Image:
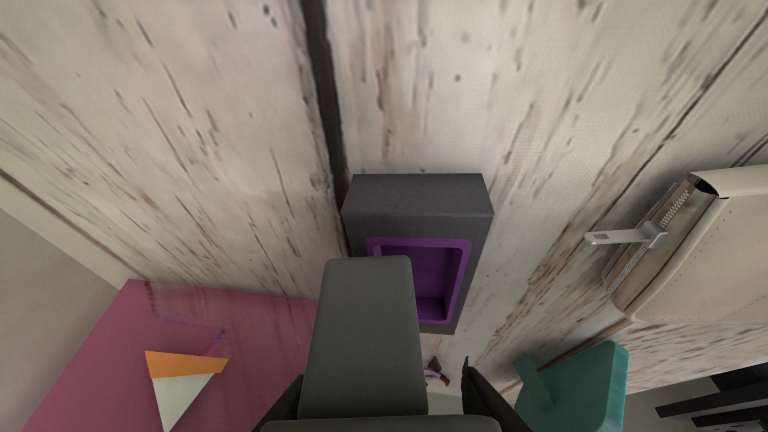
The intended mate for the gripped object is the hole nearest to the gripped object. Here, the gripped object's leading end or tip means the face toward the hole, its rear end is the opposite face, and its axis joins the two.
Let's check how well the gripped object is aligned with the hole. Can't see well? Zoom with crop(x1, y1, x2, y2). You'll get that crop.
crop(200, 52, 580, 432)
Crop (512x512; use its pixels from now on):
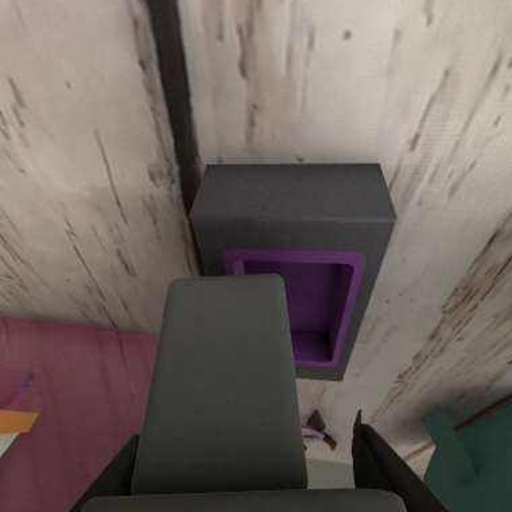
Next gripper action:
Swing the gripped object's rear end 7.4° left, pivoting on its leading end. Shift the gripped object 21 mm right and 3 mm farther from the camera. Then guide it straight in.
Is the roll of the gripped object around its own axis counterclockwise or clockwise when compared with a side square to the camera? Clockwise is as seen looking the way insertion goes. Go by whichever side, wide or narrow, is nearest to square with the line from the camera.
counterclockwise
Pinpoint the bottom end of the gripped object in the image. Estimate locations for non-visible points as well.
x=234, y=327
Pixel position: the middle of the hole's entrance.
x=290, y=320
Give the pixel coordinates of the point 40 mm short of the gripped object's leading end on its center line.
x=233, y=457
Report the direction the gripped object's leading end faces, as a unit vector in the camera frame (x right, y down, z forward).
[-0.02, -0.70, 0.71]
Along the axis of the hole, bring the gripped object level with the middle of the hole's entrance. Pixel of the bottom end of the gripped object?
x=236, y=311
